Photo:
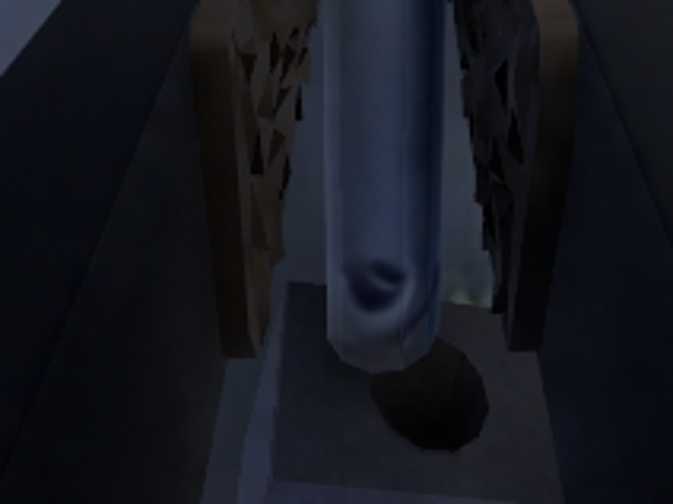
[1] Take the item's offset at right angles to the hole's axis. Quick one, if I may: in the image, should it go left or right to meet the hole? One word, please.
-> right
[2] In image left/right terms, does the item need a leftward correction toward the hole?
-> No
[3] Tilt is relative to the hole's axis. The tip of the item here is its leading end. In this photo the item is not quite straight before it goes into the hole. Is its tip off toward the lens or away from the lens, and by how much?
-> Away from the lens, 5°
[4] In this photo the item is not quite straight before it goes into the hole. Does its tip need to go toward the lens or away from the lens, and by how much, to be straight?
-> Toward the lens, 5°
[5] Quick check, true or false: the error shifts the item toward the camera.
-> False
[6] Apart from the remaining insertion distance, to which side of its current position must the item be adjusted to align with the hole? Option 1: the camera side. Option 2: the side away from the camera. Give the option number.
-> 1
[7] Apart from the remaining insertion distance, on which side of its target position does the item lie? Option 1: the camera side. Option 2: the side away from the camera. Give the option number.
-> 2
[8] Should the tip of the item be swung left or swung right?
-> It should be swung left.
